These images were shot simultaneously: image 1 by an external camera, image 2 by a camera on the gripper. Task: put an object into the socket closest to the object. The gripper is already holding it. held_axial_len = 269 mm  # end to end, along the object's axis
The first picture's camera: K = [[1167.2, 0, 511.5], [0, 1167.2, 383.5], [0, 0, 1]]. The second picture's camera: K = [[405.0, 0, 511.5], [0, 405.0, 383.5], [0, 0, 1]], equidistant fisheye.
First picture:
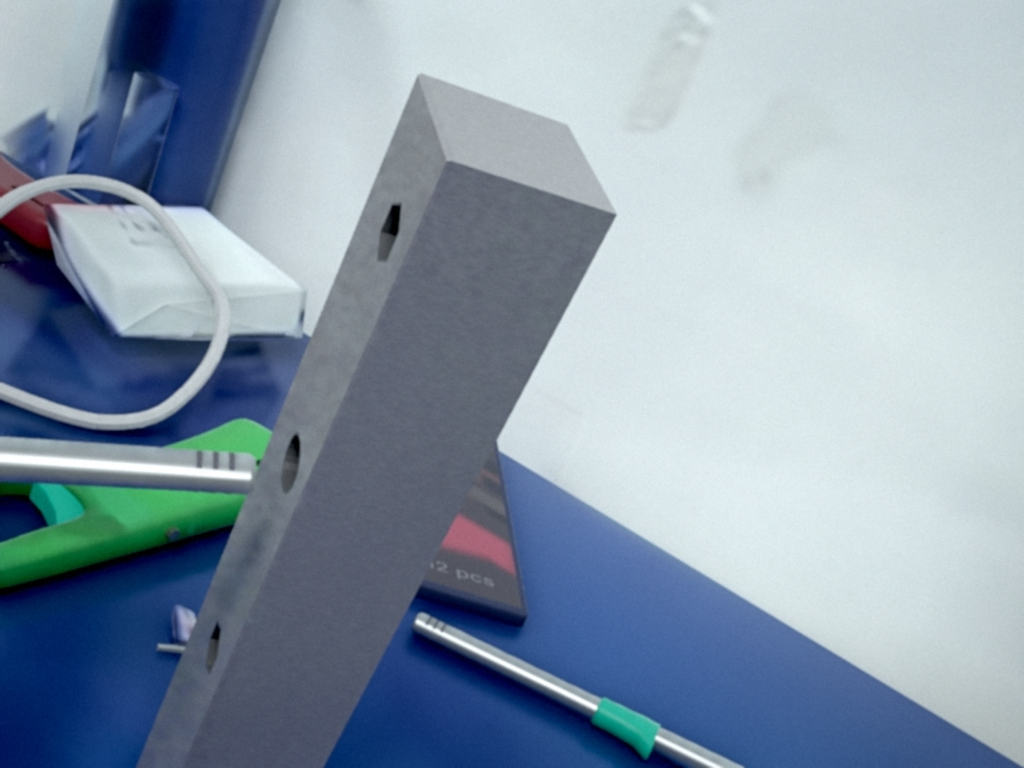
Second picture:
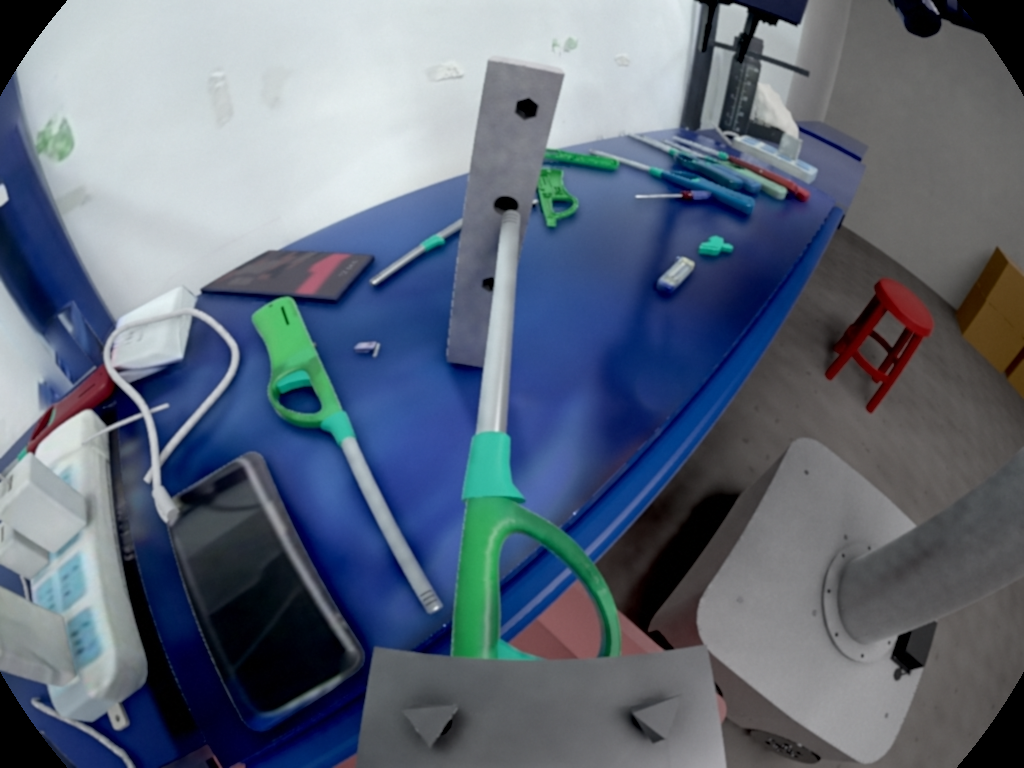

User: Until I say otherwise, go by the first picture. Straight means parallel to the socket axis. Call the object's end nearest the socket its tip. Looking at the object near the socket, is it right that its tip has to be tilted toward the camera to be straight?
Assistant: No
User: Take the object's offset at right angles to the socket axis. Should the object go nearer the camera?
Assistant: No
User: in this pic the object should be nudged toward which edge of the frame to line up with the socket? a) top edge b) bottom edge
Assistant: a
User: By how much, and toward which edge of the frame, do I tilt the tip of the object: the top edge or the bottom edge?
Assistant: 9° toward the bottom edge
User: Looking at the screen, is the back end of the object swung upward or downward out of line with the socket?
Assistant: downward
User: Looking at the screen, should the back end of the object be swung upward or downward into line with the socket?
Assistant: upward
